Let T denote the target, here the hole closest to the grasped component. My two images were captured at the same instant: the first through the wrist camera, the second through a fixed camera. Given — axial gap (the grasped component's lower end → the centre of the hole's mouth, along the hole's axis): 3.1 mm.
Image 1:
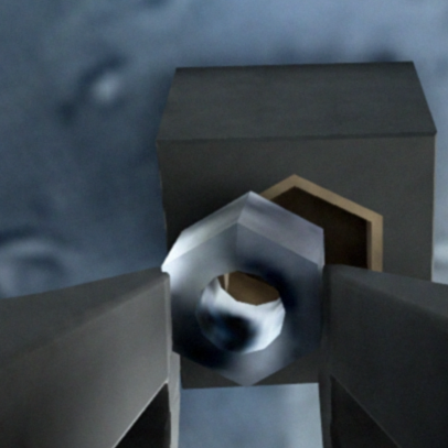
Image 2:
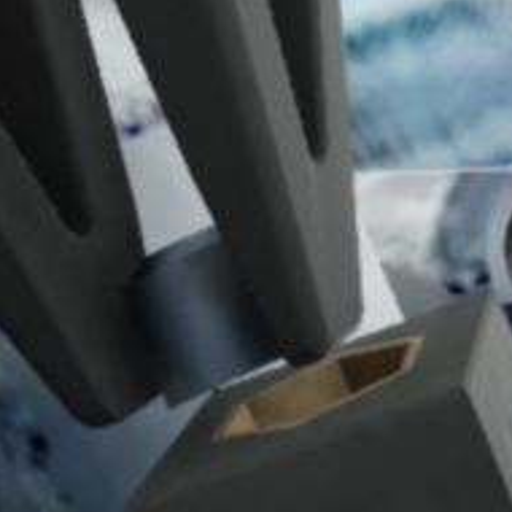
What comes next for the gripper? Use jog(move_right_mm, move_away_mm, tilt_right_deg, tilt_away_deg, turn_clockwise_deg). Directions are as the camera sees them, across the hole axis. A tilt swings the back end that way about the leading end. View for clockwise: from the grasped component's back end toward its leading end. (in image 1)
jog(4.6, 0.9, 5, 10, 0)
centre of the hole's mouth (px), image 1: (297,262)
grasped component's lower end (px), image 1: (254,268)
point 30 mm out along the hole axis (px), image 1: (302,437)
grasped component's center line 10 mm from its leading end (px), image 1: (243,303)
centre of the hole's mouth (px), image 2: (319,387)
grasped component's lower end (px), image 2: (259,368)
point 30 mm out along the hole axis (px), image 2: (177,58)
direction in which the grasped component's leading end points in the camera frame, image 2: [0.42, 0.91, 0.02]
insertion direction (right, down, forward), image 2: [0.36, 0.91, 0.20]
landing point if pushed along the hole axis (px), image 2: (273,400)
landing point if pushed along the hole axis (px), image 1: (255,254)
